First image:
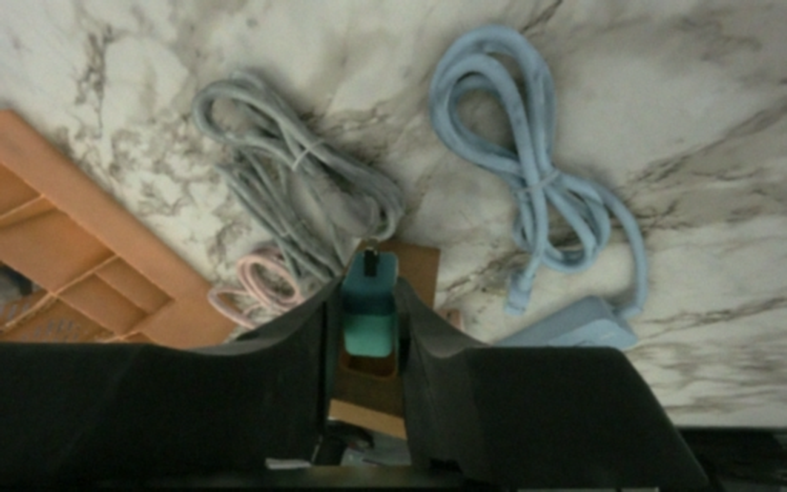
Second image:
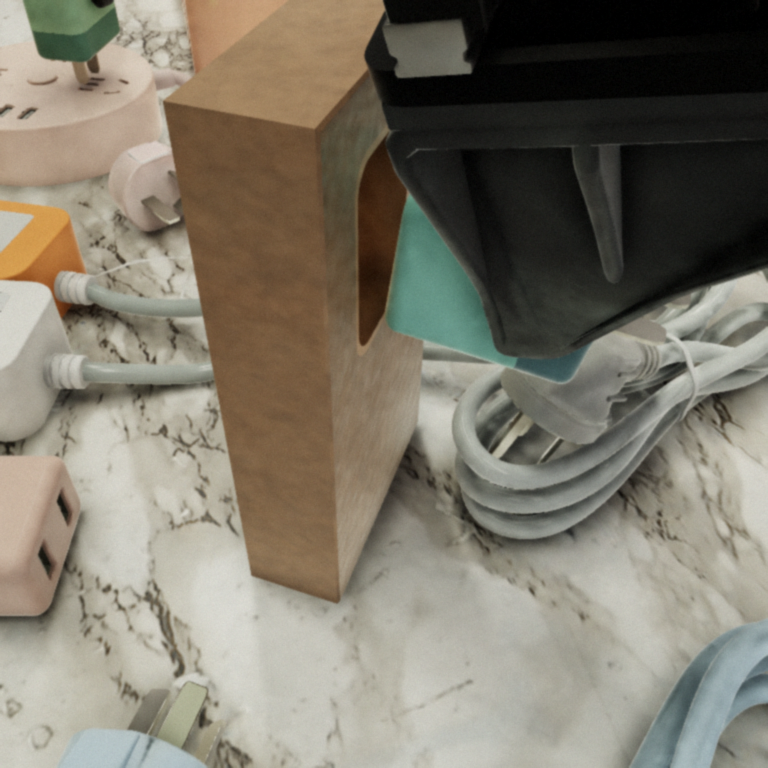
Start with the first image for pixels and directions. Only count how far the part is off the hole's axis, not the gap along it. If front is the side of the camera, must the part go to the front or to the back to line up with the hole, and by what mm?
To the front, 1.7 mm.

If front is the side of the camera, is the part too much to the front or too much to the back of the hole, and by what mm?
Too much to the back, 1.7 mm.

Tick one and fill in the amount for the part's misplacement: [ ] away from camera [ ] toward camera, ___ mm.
Away from camera, 1.7 mm

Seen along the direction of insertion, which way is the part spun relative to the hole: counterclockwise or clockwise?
It's spun counterclockwise.

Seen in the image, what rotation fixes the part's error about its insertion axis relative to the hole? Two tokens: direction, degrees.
clockwise 9

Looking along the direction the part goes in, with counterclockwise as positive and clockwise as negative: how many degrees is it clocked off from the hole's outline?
9°

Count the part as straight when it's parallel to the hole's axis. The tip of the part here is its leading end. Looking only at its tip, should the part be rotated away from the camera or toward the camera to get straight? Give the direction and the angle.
Away from the camera, 9°

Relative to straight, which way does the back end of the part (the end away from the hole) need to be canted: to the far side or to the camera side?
Camera side

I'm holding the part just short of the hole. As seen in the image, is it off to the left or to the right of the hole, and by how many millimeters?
To the left, 2.2 mm

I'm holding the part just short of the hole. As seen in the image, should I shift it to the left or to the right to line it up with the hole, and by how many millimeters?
To the right, 2.2 mm

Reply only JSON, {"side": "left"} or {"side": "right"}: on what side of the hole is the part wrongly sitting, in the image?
{"side": "left"}

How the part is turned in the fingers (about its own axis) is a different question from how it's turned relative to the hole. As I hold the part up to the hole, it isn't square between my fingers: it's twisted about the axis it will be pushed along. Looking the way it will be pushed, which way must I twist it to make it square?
Counterclockwise

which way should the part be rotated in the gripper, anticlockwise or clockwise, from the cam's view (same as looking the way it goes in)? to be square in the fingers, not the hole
anticlockwise

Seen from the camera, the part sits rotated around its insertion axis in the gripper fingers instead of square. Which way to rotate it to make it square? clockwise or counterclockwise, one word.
counterclockwise
